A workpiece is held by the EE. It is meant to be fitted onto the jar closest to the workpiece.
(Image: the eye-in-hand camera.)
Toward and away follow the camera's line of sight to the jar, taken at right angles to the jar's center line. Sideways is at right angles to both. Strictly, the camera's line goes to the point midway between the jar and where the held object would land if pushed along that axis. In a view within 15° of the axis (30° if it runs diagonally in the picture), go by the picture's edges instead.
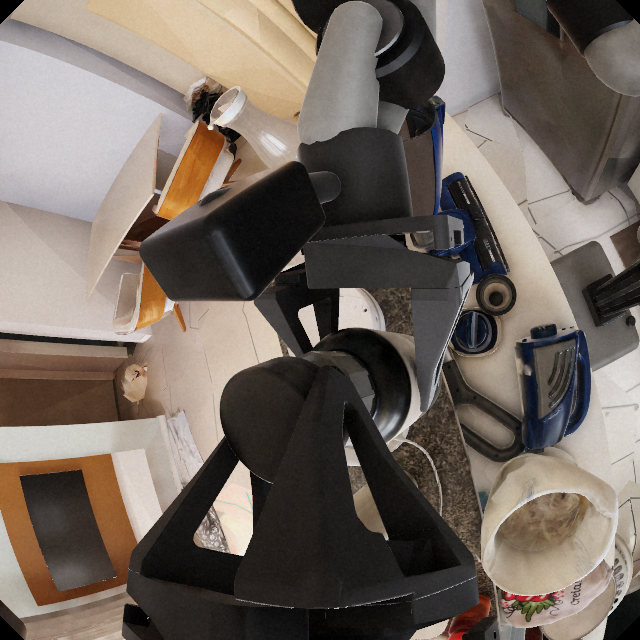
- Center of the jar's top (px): (313, 399)
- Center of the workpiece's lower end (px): (296, 412)
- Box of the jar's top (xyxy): [277, 352, 356, 445]
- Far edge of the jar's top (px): (278, 408)
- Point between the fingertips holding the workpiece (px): (289, 400)
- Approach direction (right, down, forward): [0.55, 0.09, 0.83]
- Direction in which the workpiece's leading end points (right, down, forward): [0.44, -0.10, 0.89]
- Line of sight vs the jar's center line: 36 degrees
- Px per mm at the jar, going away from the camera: 1.9
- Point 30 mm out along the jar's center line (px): (264, 409)
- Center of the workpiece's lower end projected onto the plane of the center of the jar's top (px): (312, 408)
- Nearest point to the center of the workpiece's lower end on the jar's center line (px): (298, 402)
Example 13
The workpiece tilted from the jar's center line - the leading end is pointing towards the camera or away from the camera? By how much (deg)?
3 degrees away
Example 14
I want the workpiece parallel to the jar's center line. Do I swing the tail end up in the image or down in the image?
Up
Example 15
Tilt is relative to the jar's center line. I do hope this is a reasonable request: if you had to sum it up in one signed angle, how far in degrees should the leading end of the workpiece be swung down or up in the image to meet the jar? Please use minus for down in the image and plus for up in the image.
-13°
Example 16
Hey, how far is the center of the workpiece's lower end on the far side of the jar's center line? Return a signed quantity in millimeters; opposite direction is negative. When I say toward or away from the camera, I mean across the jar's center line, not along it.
+1.9
